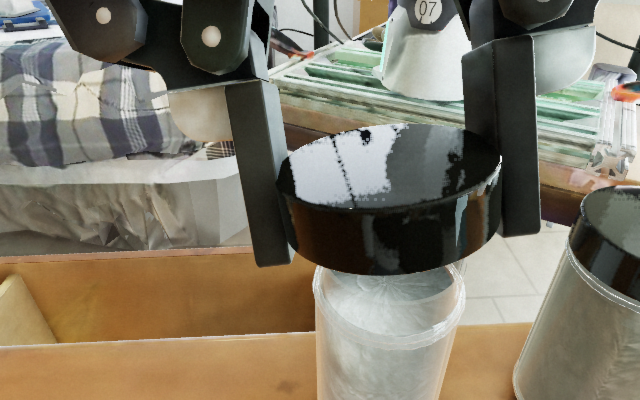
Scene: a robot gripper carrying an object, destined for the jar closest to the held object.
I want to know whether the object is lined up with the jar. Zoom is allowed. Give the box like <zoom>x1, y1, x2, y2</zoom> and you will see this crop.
<zoom>200, 10, 590, 400</zoom>
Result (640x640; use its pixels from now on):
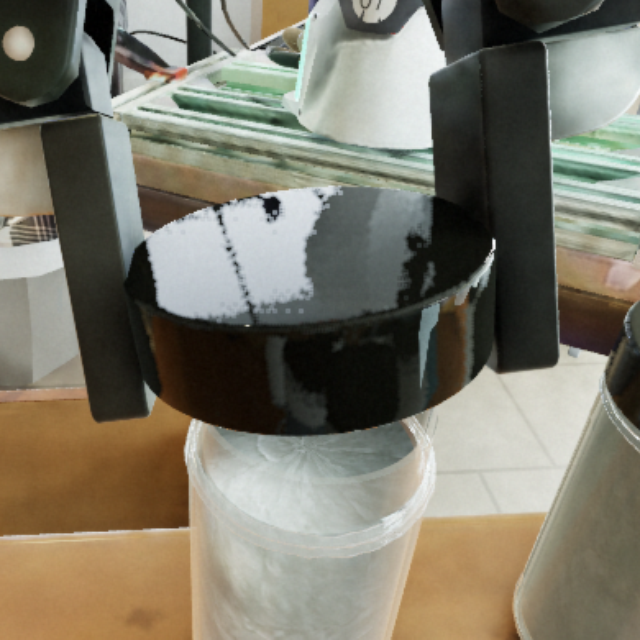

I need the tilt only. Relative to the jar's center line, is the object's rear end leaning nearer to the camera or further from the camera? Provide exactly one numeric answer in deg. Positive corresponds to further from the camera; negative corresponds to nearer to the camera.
7

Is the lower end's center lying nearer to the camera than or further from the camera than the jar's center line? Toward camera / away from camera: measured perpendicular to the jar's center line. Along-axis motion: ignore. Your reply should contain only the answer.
nearer

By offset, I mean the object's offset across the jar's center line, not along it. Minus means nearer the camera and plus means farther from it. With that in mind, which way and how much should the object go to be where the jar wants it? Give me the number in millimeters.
+16.6 mm
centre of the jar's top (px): [314, 392]
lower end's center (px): [307, 332]
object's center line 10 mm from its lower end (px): [301, 261]
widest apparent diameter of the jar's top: 244 px
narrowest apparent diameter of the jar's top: 159 px
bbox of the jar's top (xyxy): [194, 322, 438, 484]
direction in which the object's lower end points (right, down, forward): [0.15, 0.89, 0.44]
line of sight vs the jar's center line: 49°
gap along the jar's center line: 24.2 mm
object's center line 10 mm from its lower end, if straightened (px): [313, 265]
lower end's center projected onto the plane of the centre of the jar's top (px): [294, 463]
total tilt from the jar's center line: 11°
